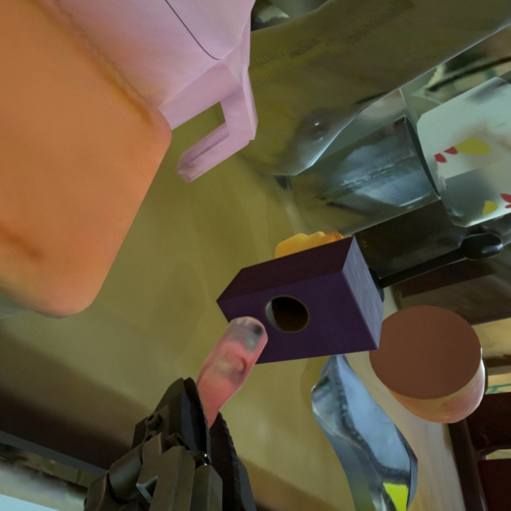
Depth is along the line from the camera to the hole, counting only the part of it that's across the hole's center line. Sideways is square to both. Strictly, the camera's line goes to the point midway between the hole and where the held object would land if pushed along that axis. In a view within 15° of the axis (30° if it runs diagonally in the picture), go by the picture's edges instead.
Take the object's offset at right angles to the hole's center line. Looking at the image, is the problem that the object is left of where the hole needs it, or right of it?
It's left of it.
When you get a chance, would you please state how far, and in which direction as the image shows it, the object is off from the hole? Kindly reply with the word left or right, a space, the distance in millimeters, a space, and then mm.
left 13.7 mm
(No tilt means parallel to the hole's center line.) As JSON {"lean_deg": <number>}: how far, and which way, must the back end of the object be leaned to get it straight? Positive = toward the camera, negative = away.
{"lean_deg": 9}
